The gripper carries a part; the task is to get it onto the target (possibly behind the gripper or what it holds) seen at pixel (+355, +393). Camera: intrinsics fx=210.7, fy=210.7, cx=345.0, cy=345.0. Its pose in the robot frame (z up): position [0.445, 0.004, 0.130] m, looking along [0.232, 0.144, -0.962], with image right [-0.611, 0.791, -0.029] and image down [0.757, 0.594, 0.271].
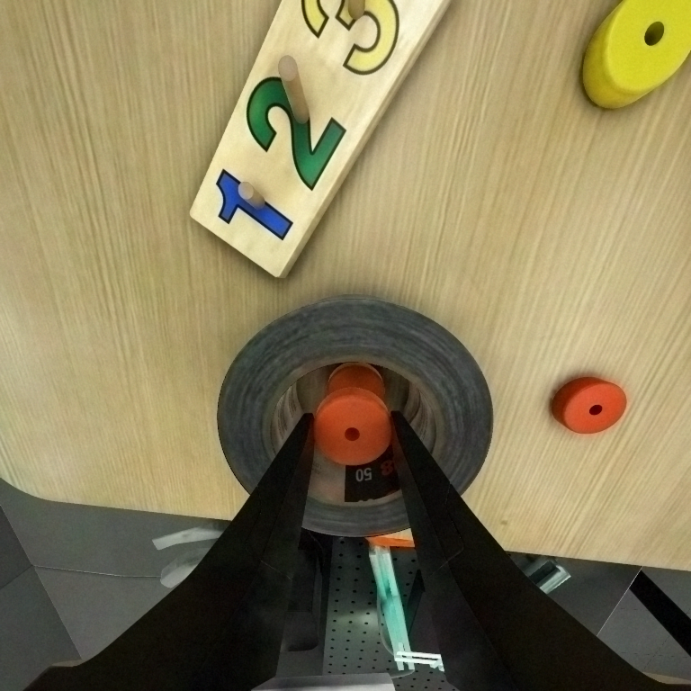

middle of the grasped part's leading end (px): (352, 420)
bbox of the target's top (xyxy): [326, 366, 384, 419]
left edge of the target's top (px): (326, 393)
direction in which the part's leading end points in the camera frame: [0.03, -0.22, 0.98]
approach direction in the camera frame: [0.03, -0.27, 0.96]
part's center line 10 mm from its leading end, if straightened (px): (352, 433)
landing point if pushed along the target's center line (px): (352, 393)
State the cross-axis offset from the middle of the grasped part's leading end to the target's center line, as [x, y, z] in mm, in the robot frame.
[-1.2, 1.8, 0.0]
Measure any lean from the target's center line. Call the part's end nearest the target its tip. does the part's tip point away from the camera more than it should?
yes
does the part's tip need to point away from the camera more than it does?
no
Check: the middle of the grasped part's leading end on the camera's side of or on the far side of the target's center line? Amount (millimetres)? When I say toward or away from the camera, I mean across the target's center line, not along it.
camera's side, 0.2 mm
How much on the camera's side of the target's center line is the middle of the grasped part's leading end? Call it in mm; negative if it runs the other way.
0.2
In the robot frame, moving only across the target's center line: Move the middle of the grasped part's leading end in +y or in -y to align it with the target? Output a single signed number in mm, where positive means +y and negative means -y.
1.8
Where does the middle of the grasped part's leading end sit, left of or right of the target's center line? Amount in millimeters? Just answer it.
left, 2.1 mm
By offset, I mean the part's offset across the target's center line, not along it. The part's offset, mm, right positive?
-2.1 mm
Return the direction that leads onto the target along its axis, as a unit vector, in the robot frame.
[0.00, 0.00, -1.00]
